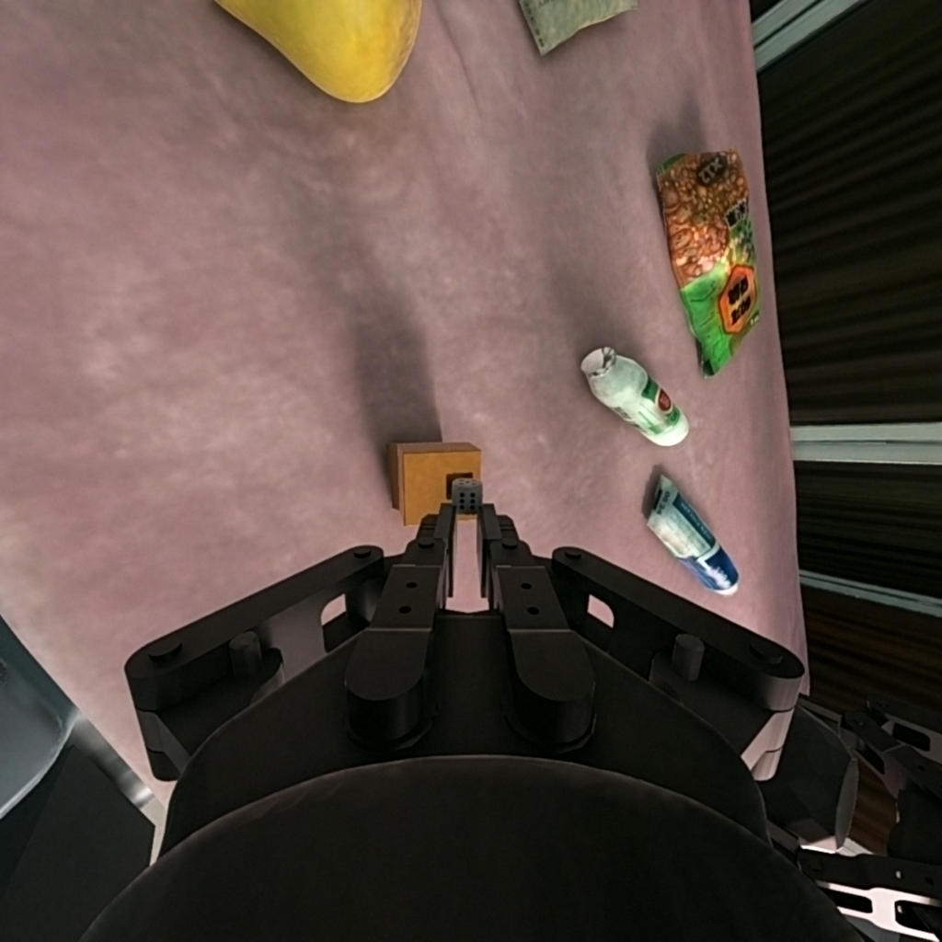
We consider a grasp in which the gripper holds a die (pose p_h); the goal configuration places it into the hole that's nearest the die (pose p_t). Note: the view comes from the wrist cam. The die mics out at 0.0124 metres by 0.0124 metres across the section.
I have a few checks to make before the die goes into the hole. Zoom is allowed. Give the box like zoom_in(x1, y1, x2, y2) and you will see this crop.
zoom_in(410, 410, 510, 510)
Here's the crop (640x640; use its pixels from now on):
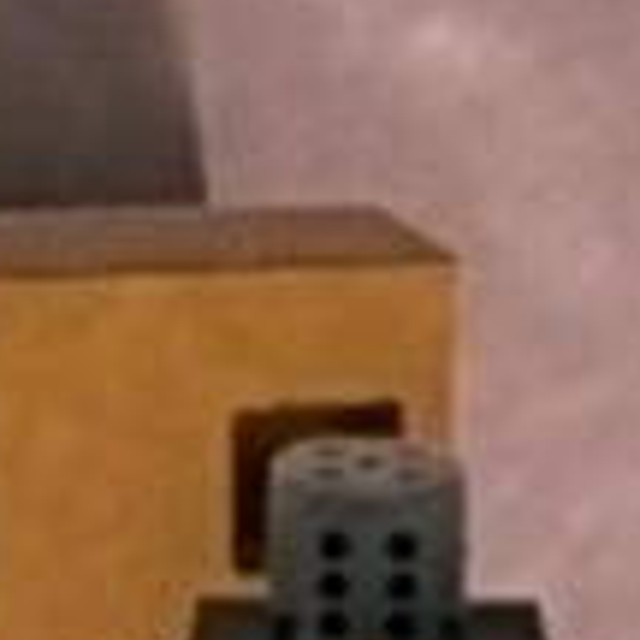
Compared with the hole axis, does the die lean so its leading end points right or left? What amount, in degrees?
16° right
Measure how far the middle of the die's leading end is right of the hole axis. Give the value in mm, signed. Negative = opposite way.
-3
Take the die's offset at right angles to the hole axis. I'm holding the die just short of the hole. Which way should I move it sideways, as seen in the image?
Right.
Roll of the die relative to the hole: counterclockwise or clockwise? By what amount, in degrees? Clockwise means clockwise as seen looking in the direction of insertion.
0°
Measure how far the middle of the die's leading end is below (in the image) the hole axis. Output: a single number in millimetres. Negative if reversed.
-5
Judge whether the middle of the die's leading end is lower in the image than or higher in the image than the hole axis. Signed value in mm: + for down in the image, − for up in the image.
-5
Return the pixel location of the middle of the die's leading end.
(368, 525)
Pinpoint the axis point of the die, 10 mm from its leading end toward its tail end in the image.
(368, 573)
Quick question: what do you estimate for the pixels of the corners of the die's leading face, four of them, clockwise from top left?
(276, 435), (463, 437), (459, 614), (275, 611)
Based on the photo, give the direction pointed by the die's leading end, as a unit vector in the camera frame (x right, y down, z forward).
[-0.01, -0.25, 0.97]
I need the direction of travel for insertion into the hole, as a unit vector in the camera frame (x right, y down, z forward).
[-0.28, -0.24, 0.93]
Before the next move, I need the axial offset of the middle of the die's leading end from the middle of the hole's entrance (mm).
25
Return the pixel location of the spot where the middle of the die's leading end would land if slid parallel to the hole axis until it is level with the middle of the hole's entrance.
(280, 429)
